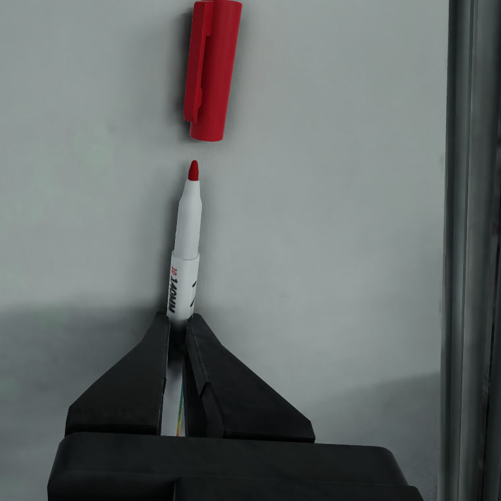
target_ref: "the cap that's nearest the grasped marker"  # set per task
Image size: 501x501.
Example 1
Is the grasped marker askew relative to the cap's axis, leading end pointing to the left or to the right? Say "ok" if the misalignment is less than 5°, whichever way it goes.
ok

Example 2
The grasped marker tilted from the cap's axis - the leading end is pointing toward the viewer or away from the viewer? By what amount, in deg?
Away, 1°
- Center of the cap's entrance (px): (206, 137)
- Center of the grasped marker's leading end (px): (194, 160)
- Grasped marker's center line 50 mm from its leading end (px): (182, 288)
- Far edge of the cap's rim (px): (206, 134)
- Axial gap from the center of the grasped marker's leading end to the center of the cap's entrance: 7.6 mm
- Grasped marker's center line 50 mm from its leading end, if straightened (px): (182, 286)
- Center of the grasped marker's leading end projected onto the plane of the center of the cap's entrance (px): (197, 137)
